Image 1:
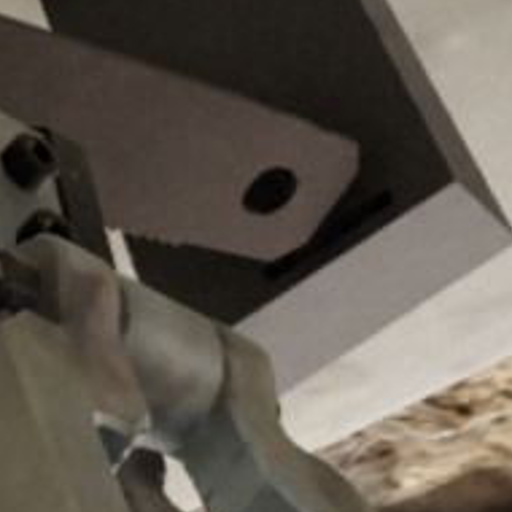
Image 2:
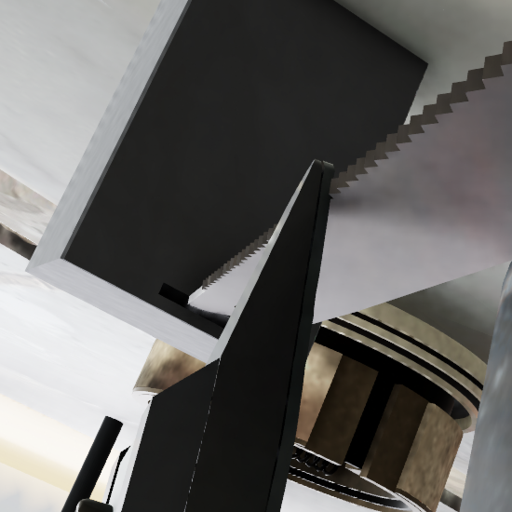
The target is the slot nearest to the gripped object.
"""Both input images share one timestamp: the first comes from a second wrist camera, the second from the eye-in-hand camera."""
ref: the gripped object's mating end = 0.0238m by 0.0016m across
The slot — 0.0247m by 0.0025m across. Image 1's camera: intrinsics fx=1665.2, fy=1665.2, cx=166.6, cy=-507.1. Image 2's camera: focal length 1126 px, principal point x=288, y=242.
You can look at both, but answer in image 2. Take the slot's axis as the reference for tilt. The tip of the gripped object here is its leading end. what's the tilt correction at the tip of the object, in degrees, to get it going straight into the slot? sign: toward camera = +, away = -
+12°
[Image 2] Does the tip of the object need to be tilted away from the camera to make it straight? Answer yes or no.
no
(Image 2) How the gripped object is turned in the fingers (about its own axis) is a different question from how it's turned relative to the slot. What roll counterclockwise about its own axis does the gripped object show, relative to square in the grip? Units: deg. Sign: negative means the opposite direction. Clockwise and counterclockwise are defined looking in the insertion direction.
+7
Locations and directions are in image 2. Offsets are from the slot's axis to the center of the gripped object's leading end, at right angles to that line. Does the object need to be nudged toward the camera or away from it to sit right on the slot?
Toward it
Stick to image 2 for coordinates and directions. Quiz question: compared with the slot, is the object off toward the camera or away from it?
Away from it
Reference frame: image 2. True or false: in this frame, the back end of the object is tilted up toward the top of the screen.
True
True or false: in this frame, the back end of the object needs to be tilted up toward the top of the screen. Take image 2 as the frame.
False
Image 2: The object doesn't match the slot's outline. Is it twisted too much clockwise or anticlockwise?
anticlockwise
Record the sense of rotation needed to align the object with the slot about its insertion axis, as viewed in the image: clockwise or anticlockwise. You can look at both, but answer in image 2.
clockwise
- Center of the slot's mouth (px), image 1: x=326, y=236
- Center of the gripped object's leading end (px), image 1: x=328, y=204
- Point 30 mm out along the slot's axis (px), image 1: x=245, y=173
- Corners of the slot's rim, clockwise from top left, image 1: x=260, y=271, x=387, y=188, x=394, y=201, x=266, y=285
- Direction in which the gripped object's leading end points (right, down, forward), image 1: [0.61, 0.43, 0.66]
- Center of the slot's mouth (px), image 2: x=213, y=315
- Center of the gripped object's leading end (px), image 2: x=241, y=313
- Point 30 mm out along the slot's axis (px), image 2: x=277, y=308
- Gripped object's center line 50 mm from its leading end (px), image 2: x=301, y=284
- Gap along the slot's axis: 4.7 mm
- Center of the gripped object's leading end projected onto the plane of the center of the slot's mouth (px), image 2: x=232, y=315
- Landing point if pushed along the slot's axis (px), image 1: x=340, y=213
